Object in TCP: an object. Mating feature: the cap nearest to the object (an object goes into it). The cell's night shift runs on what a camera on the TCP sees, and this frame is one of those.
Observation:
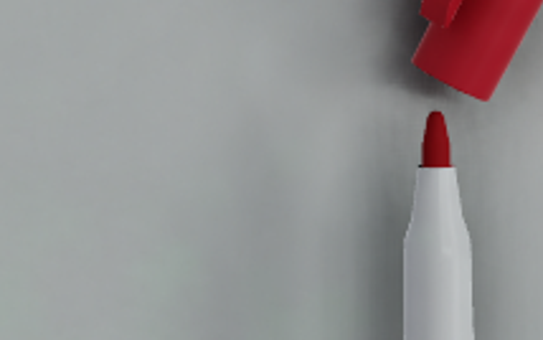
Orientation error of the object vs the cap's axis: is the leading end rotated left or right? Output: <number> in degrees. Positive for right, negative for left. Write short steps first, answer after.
Leading end at (435, 110)
20 mm back along its center line: (437, 275)
If it were straight, that would be at (359, 256)
The difference has a component of 78.1 px right
At about 8.31 px/mm, that's 78.1 / 8.31 = 9.4 mm
Its back end leans asin(9.4 / 20) = 28° that way, so its leading end points left
Answer: -28
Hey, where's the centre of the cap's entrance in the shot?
(449, 82)
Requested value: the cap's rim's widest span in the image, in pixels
76 px
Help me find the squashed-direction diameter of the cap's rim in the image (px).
6 px
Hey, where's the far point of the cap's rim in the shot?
(450, 79)
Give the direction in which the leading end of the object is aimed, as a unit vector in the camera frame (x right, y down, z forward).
[-0.01, -0.99, -0.10]
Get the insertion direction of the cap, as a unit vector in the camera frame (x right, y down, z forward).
[0.46, -0.88, -0.12]
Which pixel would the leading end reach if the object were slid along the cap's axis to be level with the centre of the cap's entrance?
(448, 86)
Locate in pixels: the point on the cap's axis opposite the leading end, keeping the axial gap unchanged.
(437, 105)
